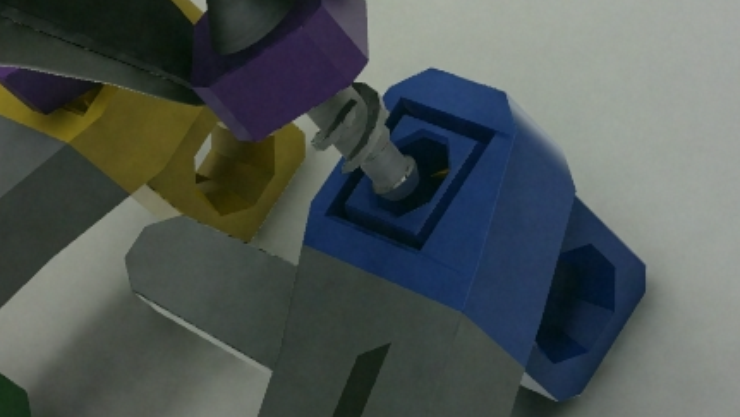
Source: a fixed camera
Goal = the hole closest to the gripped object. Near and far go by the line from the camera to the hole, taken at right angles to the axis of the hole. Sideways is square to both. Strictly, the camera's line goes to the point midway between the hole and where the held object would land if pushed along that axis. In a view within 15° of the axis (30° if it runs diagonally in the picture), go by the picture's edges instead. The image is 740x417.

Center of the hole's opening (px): (408,173)
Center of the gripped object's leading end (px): (404,188)
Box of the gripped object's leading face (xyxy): [386, 171, 423, 205]
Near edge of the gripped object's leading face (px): (413,195)
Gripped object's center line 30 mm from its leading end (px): (274,36)
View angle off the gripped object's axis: 61°
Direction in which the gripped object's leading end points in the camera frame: [0.58, 0.67, 0.46]
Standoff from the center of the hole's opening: 1.5 mm
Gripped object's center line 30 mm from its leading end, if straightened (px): (277,70)
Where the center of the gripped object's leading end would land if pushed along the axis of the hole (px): (410,193)
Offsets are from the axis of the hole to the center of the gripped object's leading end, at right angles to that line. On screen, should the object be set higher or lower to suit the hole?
higher
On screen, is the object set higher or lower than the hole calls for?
lower
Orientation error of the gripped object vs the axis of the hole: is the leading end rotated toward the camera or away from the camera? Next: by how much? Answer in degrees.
Toward, 13°
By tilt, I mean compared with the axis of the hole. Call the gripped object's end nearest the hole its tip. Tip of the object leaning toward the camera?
Yes
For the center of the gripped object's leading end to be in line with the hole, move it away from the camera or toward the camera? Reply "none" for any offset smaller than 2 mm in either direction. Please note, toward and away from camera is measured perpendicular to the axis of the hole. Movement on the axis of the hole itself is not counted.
Away
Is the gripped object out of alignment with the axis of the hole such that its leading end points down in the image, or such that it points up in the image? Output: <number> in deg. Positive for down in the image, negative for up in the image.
6
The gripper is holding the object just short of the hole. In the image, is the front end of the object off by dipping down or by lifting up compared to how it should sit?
down
